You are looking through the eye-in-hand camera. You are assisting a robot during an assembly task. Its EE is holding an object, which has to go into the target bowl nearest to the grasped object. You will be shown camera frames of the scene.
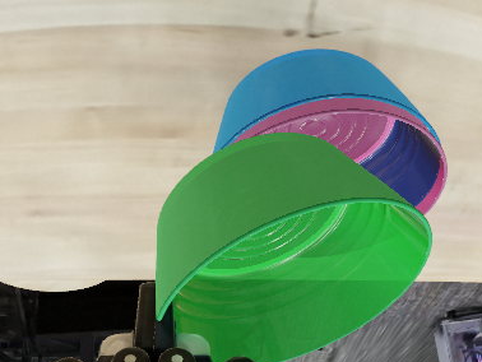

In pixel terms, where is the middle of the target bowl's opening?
(330, 198)
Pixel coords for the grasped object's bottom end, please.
(258, 210)
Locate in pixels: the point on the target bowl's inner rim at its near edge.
(322, 114)
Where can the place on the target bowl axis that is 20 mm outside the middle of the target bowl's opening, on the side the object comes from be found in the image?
(337, 233)
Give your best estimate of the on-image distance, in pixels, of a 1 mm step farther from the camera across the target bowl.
1.2
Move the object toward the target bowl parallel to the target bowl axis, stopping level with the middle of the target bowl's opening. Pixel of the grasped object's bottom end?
(255, 189)
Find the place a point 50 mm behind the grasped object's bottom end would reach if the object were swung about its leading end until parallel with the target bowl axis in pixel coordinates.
(269, 314)
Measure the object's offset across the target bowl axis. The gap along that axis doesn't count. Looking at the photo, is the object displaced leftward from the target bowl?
Yes
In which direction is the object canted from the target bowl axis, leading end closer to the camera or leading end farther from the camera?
farther
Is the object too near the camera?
Yes
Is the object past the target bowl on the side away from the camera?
No
